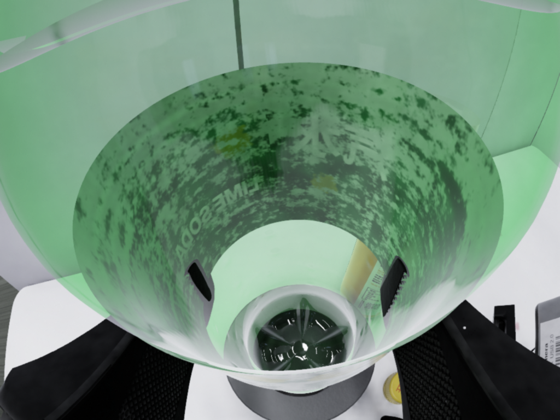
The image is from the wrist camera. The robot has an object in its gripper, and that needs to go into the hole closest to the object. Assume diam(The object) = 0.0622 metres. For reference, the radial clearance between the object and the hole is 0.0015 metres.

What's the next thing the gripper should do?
Swing the object's upper end 3° right, pivoting on its leading end. Then push it straight in.
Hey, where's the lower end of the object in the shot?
(301, 349)
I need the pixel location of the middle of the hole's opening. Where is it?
(300, 351)
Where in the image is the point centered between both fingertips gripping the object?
(296, 269)
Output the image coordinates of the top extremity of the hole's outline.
(298, 309)
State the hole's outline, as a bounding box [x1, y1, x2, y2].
[253, 309, 347, 396]
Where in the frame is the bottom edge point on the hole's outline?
(301, 396)
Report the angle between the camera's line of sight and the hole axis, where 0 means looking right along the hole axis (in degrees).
11°
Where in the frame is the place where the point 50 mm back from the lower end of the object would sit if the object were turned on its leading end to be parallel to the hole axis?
(305, 329)
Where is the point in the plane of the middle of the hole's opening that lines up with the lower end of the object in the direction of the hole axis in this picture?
(301, 350)
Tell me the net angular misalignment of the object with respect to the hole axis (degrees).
3°
